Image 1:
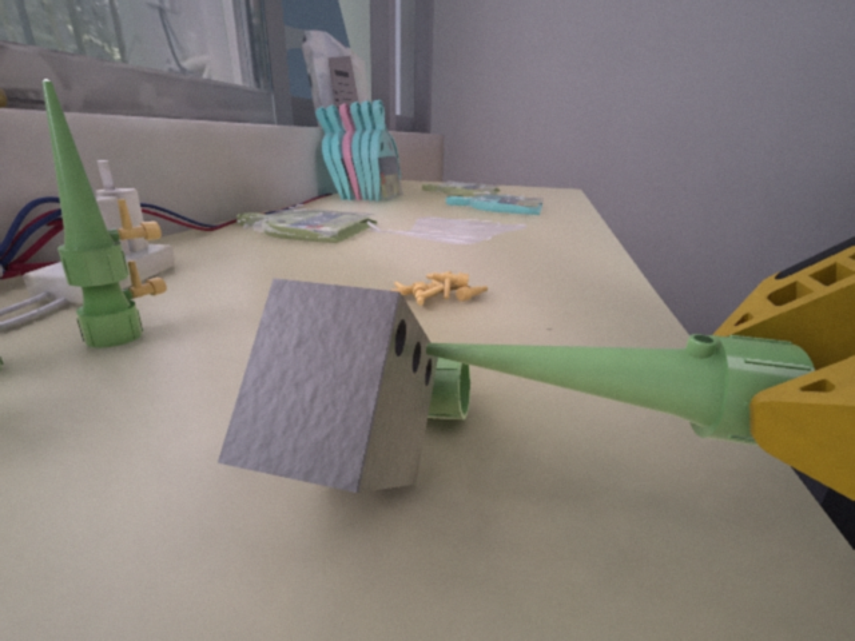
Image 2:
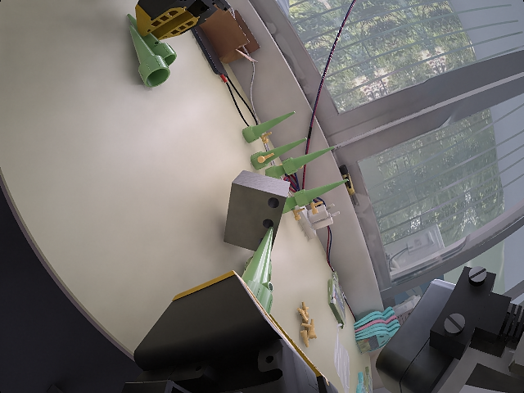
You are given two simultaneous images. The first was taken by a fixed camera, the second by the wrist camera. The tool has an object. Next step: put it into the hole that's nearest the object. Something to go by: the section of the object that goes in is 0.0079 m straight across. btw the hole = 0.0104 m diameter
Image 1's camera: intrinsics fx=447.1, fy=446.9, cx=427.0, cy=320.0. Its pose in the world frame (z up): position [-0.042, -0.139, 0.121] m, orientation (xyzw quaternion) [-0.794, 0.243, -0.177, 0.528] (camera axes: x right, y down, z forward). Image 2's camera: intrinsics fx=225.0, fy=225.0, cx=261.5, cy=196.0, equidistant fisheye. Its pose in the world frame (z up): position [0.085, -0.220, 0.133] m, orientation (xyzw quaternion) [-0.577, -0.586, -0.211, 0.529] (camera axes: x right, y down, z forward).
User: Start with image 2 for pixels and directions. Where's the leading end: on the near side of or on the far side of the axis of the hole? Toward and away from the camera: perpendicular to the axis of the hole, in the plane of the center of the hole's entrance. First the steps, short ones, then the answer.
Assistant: Image 2: leading end at (271, 227), hole at (268, 223)
Image 1: leading end at (424, 348), hole at (416, 357)
Let g be the gap along the axis, d the offset away from image 2's camera, and s the offset to the right in image 2
s ≈ 4.0 mm
In image 2 it looks 2.5 mm out along the axis: 0.54 g + 0.84 d - 0.02 s = 2.5
In image 1 it looks 2.1 mm out along the axis: 0.97 g + 0.22 d + 0.06 s = 2.1
Solving: g = 1.4 mm, d = 2.2 mm
Answer: Far side
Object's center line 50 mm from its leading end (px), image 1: (582, 369)
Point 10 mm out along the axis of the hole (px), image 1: (446, 361)
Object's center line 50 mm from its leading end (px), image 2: (260, 262)
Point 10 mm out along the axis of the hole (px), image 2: (266, 229)
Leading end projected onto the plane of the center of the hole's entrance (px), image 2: (271, 226)
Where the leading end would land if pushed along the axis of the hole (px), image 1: (420, 347)
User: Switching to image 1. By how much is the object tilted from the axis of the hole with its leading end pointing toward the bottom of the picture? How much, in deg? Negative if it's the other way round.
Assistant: 0
